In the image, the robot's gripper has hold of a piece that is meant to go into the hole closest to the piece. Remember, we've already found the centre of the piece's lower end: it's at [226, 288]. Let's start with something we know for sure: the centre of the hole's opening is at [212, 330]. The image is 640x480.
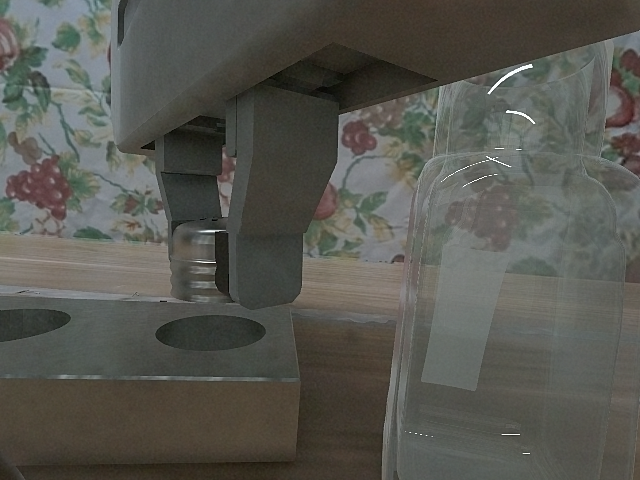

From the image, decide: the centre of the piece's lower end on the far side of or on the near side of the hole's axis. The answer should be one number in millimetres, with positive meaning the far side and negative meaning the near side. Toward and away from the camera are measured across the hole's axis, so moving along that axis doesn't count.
-2.1
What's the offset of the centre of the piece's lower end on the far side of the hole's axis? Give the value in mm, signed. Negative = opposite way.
-2.1
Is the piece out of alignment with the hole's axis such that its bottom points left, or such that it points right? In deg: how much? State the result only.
right, 4°
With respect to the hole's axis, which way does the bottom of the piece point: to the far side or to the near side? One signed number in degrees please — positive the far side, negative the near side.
1
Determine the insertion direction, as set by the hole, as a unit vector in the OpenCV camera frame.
[-0.07, 0.99, 0.07]
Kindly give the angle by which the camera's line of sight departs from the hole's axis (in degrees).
71°
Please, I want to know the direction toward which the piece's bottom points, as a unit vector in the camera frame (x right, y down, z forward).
[-0.02, 0.99, 0.10]
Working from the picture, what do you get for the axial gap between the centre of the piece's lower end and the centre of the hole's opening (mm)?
14.1 mm
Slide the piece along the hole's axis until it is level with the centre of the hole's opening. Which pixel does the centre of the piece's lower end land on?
[224, 332]
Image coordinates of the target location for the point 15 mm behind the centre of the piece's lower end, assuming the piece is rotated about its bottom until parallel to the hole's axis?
[229, 241]
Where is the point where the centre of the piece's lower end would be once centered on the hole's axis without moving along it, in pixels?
[215, 287]
